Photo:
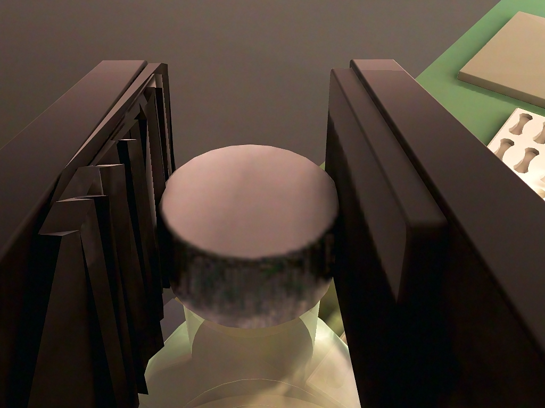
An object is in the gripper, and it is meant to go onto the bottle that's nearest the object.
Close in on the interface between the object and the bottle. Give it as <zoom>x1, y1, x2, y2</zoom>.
<zoom>70, 130, 330, 390</zoom>
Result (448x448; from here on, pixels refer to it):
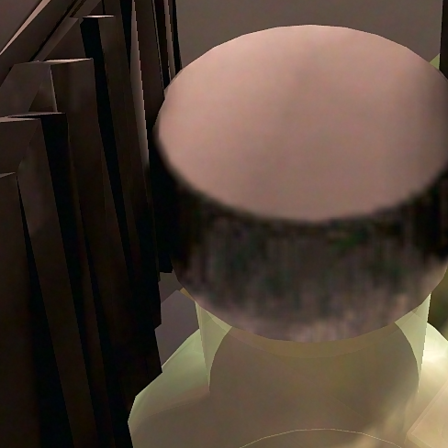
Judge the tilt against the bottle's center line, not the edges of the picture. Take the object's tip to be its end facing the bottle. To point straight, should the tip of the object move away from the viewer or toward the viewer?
away
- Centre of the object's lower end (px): x=311, y=231
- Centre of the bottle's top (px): x=312, y=252
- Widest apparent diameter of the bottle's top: 245 px
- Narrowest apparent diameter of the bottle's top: 191 px
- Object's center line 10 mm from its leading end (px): x=310, y=146
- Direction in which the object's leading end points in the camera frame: [-0.02, 0.76, 0.65]
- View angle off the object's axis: 43°
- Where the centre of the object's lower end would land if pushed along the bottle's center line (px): x=311, y=254
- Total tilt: 2°
